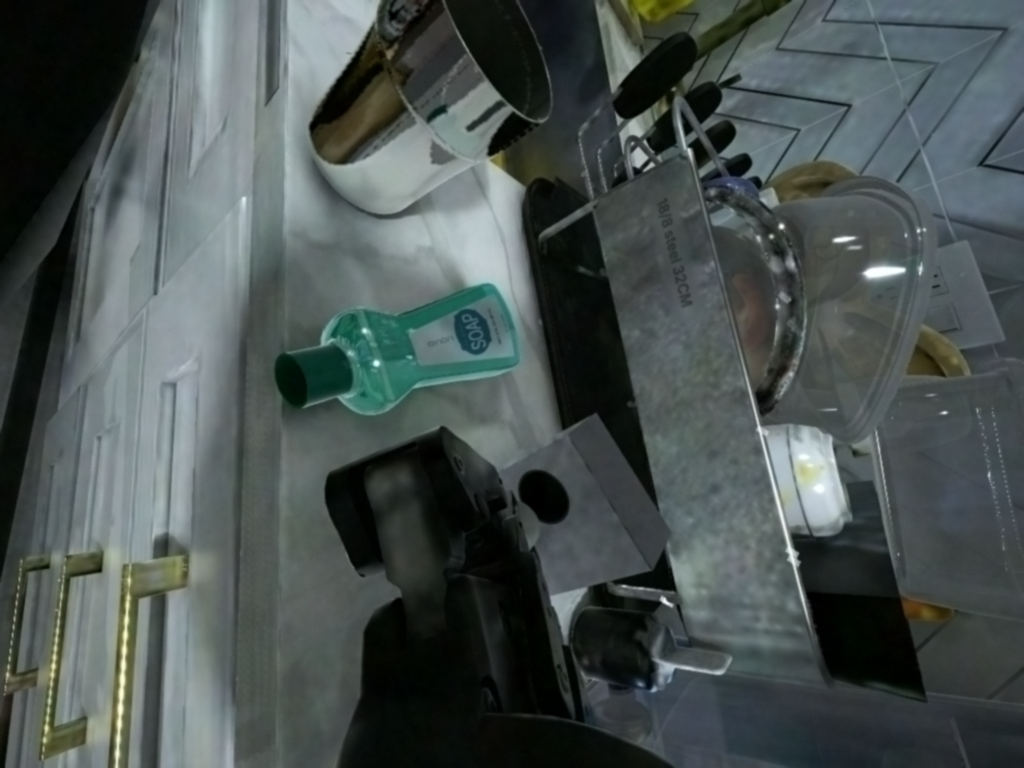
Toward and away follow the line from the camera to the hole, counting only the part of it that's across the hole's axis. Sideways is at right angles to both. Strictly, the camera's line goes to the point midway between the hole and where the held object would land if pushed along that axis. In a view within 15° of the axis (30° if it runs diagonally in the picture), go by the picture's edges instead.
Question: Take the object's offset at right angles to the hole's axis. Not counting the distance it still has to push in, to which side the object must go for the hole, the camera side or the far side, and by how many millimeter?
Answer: To the camera side, 10.5 mm.
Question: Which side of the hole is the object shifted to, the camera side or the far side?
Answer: The far side, 10.5 mm.
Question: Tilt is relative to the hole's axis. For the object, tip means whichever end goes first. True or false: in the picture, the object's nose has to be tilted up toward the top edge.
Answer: False
